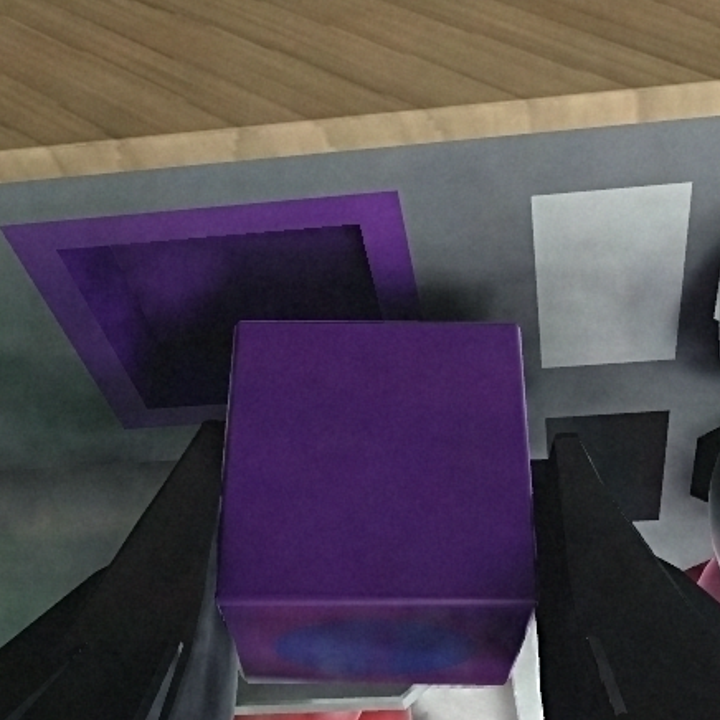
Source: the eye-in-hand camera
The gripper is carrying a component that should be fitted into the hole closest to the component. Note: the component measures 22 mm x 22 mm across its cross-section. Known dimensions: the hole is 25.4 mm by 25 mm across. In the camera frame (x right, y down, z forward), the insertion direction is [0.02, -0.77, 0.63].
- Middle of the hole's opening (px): (242, 326)
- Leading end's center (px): (377, 383)
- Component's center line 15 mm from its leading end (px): (375, 556)
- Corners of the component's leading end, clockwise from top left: (234, 316), (520, 318), (495, 439), (258, 437)
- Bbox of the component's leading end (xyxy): [234, 316, 520, 439]
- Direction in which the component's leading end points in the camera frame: [0.01, -0.83, 0.56]

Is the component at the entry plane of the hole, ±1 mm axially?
No
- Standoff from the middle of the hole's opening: 6.0 mm
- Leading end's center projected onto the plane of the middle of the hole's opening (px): (377, 326)
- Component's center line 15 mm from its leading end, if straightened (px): (374, 550)

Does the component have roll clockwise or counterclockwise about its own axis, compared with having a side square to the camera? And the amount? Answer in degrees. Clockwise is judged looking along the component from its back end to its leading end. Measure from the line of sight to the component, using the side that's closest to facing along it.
0°

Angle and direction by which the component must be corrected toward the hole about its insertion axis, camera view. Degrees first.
7° counterclockwise

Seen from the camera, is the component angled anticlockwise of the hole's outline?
No

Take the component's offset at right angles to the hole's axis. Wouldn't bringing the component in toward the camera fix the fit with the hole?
No

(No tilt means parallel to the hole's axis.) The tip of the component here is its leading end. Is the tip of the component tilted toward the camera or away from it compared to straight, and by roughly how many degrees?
Toward the camera, 5°

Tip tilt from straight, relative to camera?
5° toward the camera.
